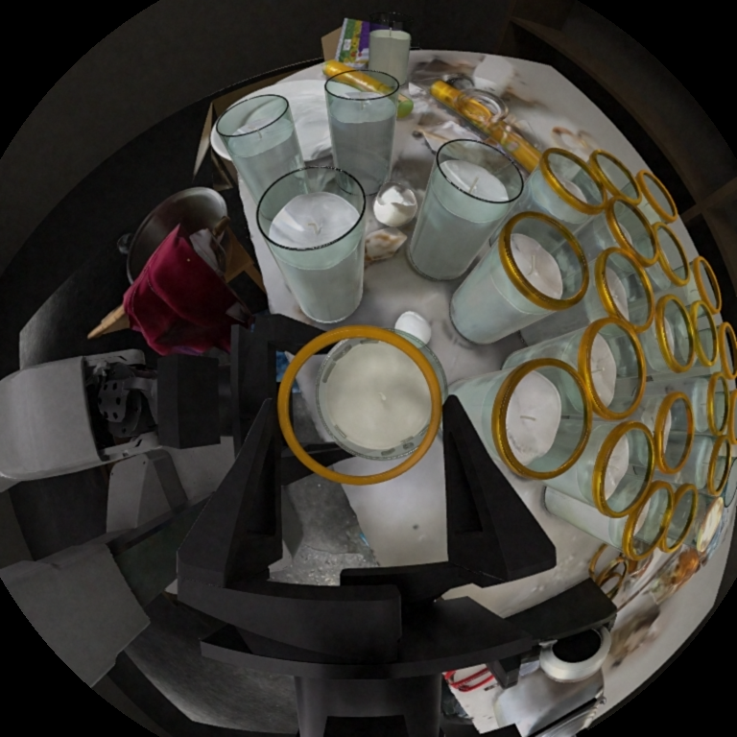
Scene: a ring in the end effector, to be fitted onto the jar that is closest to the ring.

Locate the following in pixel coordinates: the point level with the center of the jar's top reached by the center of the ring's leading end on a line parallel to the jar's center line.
(360, 406)

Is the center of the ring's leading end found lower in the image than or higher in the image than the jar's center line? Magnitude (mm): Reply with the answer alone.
Lower, 6.5 mm

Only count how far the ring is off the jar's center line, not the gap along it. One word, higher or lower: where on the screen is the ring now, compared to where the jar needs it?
lower

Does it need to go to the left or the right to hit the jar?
right

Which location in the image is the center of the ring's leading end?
(360, 407)

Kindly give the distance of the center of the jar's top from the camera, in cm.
14.9 cm

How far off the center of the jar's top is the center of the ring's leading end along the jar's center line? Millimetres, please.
Hard to tell when looking along the axis: roughly 5 to 20 mm. A look from the side would settle it.

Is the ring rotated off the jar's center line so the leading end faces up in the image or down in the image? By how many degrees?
Up, 13.1°
